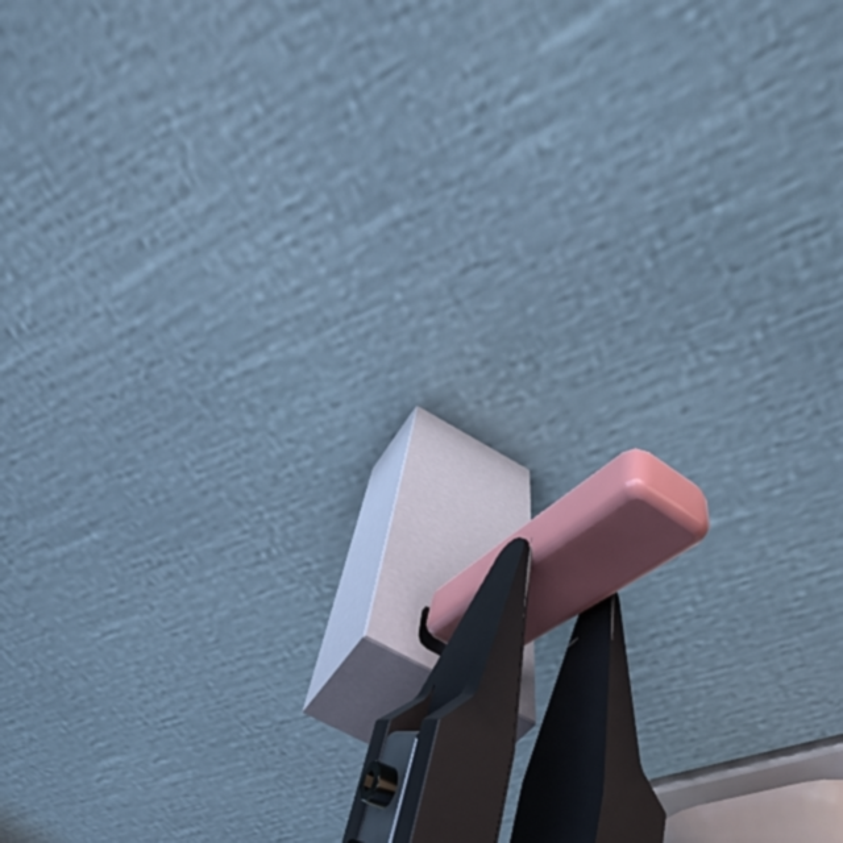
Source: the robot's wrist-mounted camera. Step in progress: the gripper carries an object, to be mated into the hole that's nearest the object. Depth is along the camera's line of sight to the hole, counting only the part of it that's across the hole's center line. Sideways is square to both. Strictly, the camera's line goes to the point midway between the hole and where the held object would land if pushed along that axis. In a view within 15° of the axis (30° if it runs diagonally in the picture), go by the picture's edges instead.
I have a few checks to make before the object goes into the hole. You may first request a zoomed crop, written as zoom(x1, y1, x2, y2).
zoom(280, 430, 670, 820)
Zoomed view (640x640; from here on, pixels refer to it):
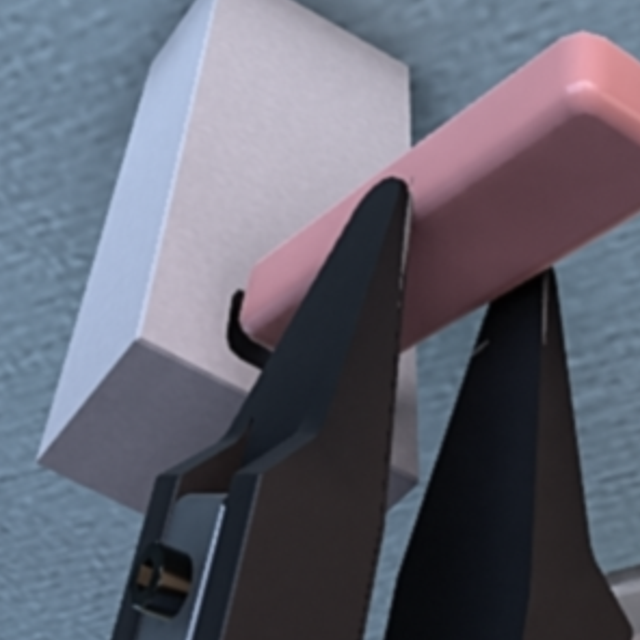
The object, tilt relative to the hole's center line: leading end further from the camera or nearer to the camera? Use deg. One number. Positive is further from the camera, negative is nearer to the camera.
9
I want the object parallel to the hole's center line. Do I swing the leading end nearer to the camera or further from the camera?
nearer
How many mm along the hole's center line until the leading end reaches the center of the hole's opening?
1.6 mm
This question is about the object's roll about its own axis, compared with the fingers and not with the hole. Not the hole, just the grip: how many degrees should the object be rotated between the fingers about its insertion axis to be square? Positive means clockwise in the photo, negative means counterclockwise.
-5°
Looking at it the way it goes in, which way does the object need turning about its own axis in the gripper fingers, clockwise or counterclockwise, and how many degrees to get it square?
5° counterclockwise
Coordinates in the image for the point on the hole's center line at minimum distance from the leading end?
[302, 342]
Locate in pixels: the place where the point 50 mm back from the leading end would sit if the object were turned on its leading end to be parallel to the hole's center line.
[550, 42]
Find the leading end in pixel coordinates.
[289, 331]
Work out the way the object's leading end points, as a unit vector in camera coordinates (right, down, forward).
[-0.55, 0.55, 0.63]
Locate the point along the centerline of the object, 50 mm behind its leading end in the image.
[592, 132]
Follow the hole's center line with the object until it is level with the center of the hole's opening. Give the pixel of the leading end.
[282, 339]
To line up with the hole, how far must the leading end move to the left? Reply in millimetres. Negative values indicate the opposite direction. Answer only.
-1.9
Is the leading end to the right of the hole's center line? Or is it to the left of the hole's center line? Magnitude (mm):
left, 1.9 mm
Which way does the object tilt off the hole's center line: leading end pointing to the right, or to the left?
left
